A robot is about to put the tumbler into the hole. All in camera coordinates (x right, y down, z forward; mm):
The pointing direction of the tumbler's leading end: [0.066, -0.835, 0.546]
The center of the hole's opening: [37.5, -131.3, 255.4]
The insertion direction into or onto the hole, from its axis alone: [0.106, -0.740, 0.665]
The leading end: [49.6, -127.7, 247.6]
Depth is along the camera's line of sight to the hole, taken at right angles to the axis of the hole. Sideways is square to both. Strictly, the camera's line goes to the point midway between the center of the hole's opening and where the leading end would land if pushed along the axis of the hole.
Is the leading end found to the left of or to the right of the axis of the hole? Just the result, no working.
Right

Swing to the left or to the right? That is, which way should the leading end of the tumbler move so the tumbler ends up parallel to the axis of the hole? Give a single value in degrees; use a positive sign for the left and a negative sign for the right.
-1

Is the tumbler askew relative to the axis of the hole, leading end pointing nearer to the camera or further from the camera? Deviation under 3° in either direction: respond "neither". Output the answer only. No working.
Nearer

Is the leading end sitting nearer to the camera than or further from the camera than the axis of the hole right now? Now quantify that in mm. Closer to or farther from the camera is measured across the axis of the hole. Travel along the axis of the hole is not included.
1 mm nearer
